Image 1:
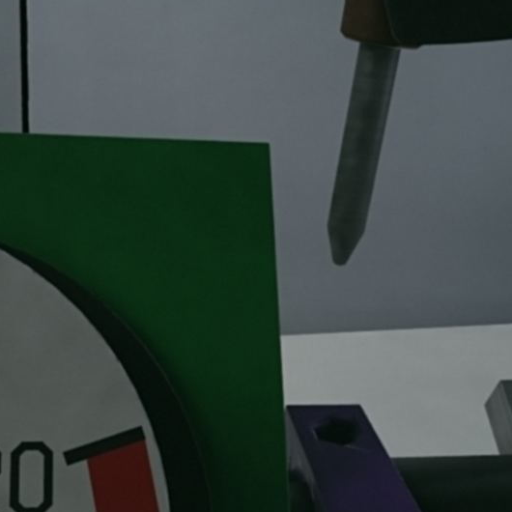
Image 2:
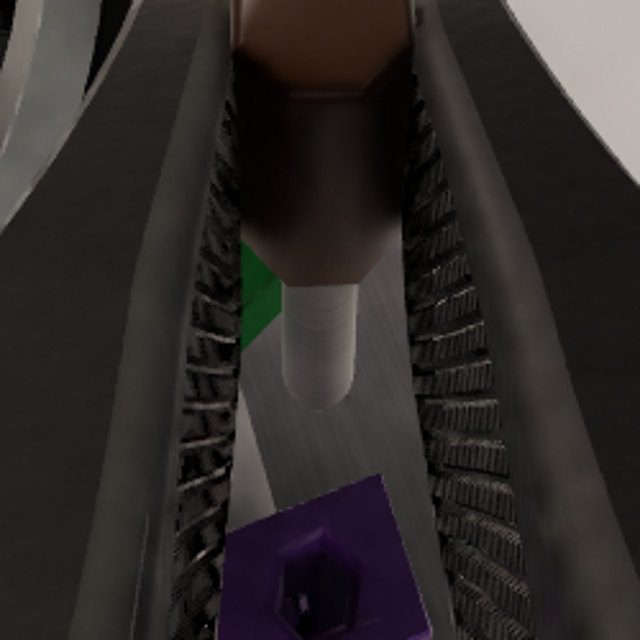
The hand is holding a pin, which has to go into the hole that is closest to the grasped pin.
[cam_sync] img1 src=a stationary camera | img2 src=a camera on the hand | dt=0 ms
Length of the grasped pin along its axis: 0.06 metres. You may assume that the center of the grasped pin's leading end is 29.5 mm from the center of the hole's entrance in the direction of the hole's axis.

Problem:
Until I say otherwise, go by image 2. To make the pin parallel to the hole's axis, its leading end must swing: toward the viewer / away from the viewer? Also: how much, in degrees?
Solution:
toward, 4°

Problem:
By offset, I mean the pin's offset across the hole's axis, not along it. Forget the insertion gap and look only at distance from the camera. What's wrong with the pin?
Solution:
Too far from the camera.

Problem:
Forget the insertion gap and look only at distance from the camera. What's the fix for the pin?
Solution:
Move it toward the camera.

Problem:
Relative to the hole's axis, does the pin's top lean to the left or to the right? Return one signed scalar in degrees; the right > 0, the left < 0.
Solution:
0
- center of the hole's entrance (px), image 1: (336, 430)
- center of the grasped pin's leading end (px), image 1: (339, 264)
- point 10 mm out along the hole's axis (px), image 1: (342, 377)
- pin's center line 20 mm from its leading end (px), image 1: (362, 139)
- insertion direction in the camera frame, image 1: [-0.07, 0.92, 0.40]
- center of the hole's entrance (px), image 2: (312, 586)
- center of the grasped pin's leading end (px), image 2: (317, 399)
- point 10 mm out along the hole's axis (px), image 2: (313, 539)
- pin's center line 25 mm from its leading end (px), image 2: (319, 262)
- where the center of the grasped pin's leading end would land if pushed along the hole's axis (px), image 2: (315, 551)
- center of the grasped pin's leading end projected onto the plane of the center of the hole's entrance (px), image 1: (319, 427)

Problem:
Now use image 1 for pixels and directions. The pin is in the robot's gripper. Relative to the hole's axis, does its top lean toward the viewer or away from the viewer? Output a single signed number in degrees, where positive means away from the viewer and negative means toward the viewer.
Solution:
0
